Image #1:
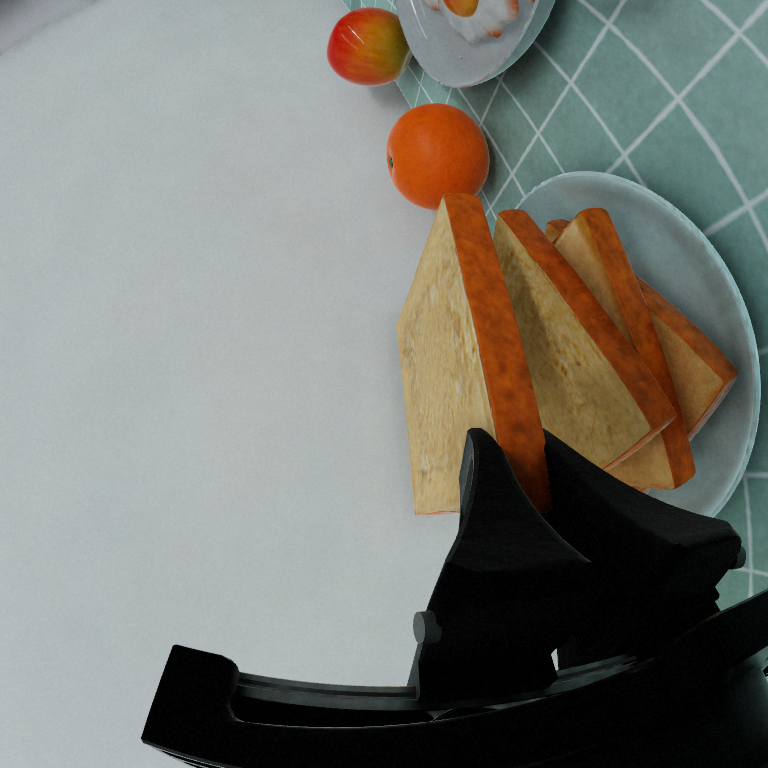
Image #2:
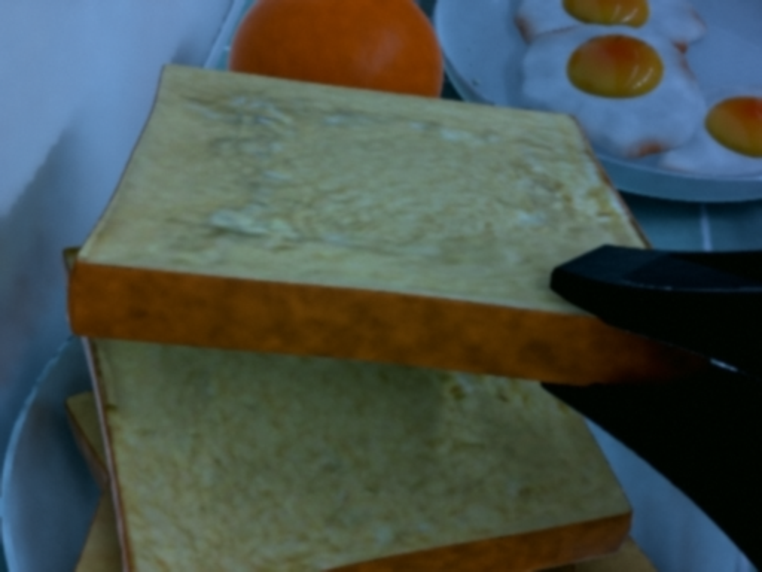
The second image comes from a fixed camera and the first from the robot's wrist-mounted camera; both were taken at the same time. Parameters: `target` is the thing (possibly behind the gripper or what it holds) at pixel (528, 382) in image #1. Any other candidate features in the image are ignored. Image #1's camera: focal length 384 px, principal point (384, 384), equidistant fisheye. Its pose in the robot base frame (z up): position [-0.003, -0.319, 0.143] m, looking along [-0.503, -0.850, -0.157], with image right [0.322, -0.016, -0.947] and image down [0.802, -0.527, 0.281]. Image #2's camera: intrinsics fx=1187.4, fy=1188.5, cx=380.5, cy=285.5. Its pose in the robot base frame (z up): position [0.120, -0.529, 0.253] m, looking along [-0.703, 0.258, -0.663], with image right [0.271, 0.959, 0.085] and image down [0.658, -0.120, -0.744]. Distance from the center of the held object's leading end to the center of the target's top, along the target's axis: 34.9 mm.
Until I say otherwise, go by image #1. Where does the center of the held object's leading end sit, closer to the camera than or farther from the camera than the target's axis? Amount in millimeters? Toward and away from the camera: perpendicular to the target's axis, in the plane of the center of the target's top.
Closer, 6.4 mm
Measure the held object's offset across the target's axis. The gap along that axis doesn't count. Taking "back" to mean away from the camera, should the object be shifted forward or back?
back
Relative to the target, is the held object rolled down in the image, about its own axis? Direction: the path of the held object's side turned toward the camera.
Yes
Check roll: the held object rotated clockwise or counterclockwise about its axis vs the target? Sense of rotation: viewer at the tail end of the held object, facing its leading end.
Clockwise
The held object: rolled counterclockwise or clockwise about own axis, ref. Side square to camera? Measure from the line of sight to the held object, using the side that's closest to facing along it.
Counterclockwise
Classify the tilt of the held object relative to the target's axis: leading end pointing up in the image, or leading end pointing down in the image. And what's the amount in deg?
Down, 14 deg
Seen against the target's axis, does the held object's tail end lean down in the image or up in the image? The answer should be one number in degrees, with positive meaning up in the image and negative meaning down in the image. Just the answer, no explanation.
14
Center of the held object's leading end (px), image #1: (462, 380)
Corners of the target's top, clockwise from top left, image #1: (496, 212), (661, 428), (540, 516), (461, 361)
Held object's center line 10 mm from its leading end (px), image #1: (441, 381)
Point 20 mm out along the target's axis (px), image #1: (493, 394)
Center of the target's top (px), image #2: (331, 369)
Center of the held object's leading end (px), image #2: (377, 234)
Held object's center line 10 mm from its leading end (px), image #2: (384, 194)
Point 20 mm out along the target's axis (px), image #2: (336, 307)
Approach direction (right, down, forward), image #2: [-0.09, 0.74, 0.66]
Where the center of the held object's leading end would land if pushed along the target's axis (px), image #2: (365, 344)
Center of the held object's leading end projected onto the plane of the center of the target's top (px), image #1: (528, 359)
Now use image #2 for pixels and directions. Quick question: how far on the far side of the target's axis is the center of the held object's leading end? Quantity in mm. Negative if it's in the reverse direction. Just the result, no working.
9.3
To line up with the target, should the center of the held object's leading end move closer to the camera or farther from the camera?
Closer
